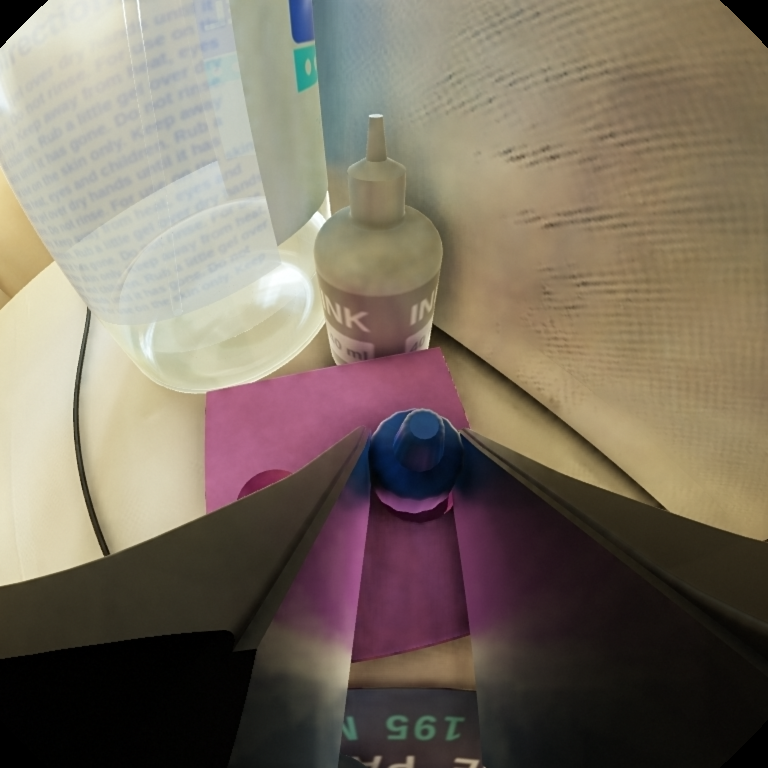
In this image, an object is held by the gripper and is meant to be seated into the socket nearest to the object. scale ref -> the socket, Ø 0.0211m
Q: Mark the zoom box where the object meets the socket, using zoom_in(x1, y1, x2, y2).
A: zoom_in(320, 380, 520, 580)
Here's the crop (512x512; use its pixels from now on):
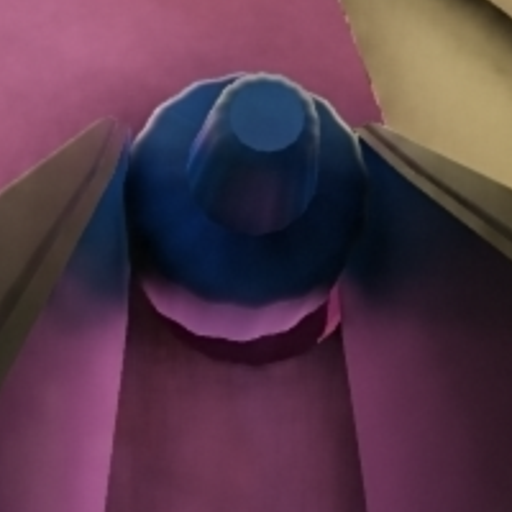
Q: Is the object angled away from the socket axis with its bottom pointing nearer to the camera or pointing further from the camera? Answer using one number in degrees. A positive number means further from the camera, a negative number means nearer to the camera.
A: 4
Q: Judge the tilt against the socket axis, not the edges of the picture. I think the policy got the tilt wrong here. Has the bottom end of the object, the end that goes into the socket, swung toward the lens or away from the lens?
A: away
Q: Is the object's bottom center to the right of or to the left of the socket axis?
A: Left
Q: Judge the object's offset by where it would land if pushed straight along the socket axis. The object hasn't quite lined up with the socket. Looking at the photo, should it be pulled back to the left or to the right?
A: It should be pulled back to the right.
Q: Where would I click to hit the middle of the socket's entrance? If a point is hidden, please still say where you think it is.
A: (250, 258)
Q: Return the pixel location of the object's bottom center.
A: (237, 228)
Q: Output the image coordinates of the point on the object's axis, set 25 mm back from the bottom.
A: (262, 132)
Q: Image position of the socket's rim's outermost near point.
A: (220, 362)
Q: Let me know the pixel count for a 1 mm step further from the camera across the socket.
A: 9.8
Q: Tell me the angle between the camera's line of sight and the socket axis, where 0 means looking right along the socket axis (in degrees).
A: 17°
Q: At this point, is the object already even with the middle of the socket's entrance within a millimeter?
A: No
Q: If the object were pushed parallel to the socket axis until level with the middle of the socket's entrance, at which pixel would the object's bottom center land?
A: (230, 256)
